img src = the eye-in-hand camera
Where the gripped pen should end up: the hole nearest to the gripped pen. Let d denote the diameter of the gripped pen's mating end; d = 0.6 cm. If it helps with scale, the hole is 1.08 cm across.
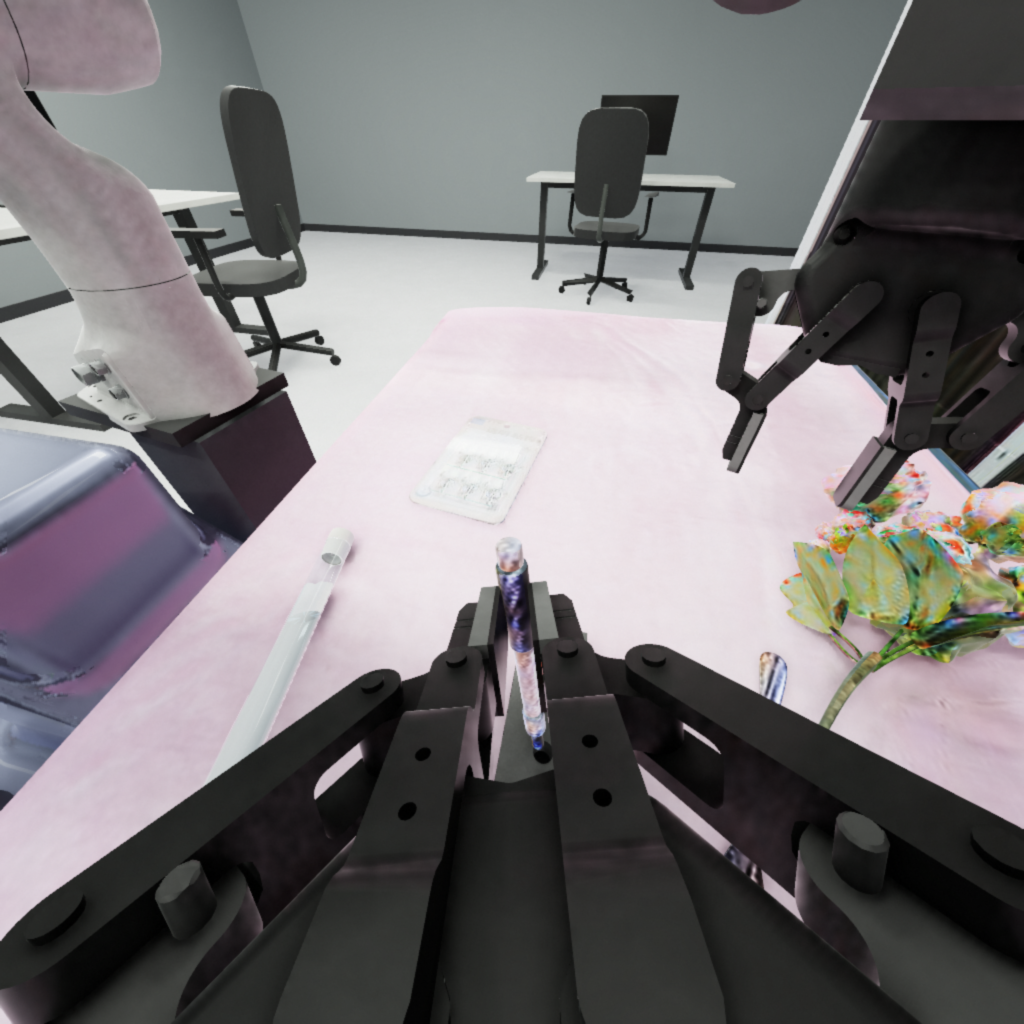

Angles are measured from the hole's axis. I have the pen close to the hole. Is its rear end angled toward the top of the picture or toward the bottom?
Top
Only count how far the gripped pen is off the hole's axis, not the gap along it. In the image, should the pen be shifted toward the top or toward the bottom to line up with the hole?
Toward the bottom
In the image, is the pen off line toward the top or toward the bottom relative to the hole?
Toward the top
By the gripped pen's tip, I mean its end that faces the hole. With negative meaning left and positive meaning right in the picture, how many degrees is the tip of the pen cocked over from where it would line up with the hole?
7°
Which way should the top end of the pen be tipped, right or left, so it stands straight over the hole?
It should be tipped right.
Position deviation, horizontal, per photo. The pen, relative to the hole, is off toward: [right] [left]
Left
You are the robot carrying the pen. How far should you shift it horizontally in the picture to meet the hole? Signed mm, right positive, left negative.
+3 mm
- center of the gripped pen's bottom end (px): [538, 744]
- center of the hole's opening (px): [543, 752]
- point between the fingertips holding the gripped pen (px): [517, 619]
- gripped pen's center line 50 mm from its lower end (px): [530, 695]
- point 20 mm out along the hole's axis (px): [545, 740]
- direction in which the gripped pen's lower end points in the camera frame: [0.11, 0.80, 0.59]
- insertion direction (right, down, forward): [-0.01, 0.72, 0.70]
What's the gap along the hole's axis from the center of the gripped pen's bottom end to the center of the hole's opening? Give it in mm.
Can't tell exactly when looking along the axis: about 0 to 18 mm. A look from the side would settle it.
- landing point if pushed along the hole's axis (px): [537, 748]
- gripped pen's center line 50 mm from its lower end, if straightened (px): [544, 710]
